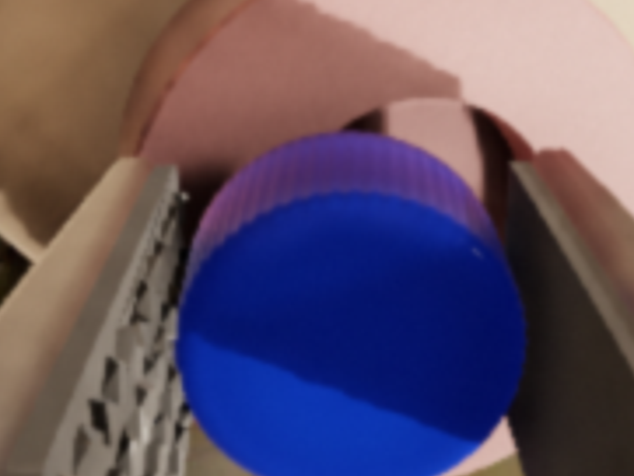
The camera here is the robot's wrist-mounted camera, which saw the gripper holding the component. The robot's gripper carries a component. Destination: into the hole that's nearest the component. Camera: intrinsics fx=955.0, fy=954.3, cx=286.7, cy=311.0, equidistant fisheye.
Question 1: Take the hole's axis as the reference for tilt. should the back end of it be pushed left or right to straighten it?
right
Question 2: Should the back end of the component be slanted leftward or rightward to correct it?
It should be slanted rightward.
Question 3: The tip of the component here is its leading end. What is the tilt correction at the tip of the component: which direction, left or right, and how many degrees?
Left, 11°
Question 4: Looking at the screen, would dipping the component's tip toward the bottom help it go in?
Yes
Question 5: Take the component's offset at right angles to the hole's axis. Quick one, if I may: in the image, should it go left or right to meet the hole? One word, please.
right
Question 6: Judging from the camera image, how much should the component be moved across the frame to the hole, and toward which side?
9.9 mm toward the right
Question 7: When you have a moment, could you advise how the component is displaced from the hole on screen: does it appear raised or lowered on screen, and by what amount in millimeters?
Lowered, 1.0 mm
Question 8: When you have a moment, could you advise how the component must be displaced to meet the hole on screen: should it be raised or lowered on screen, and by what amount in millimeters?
Raised, 1.0 mm
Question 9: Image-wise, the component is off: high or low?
Low
